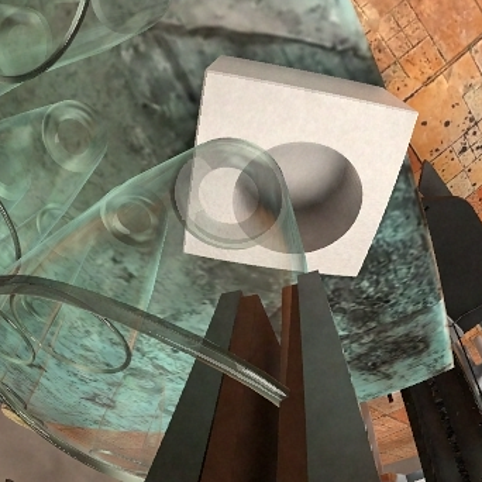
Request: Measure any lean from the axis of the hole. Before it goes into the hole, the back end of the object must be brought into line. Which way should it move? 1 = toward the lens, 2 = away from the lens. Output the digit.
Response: 2
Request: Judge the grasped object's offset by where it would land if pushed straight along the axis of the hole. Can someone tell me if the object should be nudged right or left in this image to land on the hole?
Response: It should be nudged right.
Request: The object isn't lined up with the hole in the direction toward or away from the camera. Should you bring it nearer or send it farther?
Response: Farther
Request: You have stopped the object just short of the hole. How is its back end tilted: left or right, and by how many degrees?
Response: Left, 4°
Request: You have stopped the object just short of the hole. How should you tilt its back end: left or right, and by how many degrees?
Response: Right, 4°
